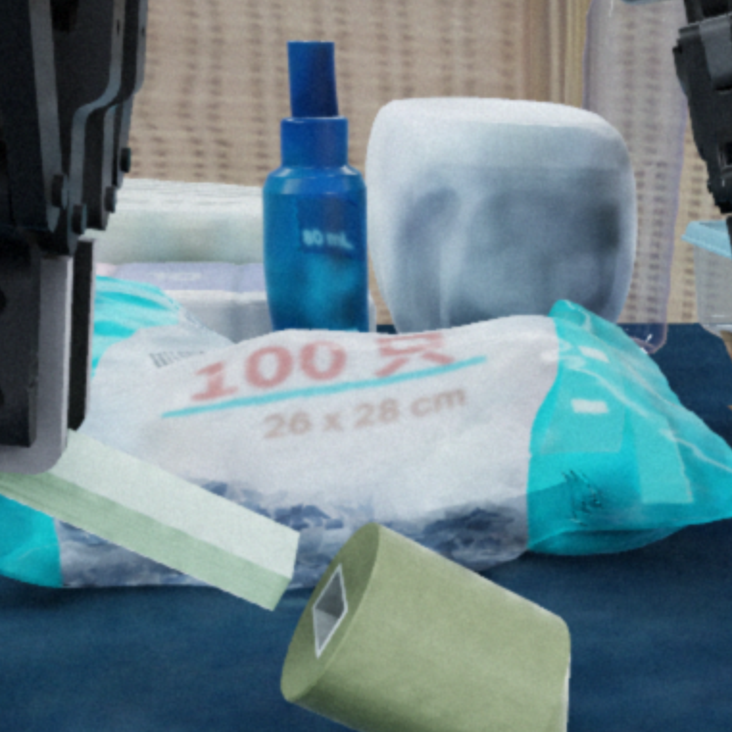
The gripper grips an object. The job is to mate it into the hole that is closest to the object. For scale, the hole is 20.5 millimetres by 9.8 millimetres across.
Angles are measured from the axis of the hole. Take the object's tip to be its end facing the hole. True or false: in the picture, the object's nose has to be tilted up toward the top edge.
False

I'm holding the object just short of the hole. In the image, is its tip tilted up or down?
Up

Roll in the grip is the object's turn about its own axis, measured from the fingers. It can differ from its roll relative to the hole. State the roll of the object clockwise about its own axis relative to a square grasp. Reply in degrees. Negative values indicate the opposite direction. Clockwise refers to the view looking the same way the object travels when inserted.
+8.6

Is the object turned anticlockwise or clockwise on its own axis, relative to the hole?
clockwise

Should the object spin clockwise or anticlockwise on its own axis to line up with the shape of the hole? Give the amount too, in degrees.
anticlockwise, 9.0 degrees

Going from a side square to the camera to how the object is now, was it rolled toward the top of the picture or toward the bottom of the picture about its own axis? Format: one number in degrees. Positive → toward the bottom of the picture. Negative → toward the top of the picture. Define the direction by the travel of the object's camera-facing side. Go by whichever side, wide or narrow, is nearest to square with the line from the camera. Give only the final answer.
+28.9
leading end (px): (286, 570)
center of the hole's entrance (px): (329, 608)
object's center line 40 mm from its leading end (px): (89, 483)
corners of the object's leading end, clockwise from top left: (299, 532), (291, 578), (272, 611), (281, 563)
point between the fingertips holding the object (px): (11, 405)
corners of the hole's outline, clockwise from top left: (338, 569), (344, 610), (318, 651), (314, 607)
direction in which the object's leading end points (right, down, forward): [0.84, 0.42, 0.35]
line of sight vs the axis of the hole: 76.0 degrees
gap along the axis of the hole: 10.3 mm
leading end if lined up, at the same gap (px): (282, 586)
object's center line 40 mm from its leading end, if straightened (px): (92, 477)
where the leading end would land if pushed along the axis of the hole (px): (332, 592)
